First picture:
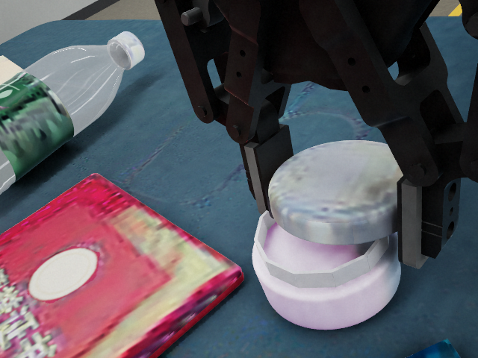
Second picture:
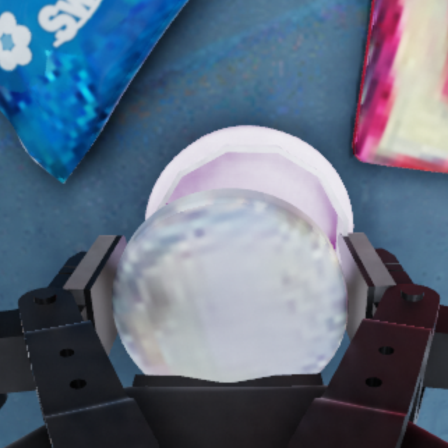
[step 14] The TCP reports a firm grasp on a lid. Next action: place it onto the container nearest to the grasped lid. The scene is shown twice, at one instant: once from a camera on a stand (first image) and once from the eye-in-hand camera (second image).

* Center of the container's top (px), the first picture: (318, 223)
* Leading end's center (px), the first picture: (344, 197)
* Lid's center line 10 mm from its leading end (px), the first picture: (342, 176)
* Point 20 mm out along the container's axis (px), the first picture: (308, 185)
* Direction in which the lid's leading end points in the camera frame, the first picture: [0.20, 0.84, 0.51]
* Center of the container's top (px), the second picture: (250, 244)
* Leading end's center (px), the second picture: (230, 296)
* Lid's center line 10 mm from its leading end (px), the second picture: (230, 315)
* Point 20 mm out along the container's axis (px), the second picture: (253, 267)
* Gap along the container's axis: 5.5 mm
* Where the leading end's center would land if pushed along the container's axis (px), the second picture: (230, 289)
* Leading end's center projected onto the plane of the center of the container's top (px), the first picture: (347, 207)

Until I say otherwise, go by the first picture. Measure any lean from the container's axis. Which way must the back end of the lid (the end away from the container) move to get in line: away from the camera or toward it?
Toward it

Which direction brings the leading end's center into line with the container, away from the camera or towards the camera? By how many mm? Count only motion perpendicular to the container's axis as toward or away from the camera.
Towards, 6.1 mm

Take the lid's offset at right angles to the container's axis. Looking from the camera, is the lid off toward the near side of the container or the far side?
Far side

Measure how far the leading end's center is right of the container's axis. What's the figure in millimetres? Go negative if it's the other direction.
12.5

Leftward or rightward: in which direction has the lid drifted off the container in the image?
Rightward
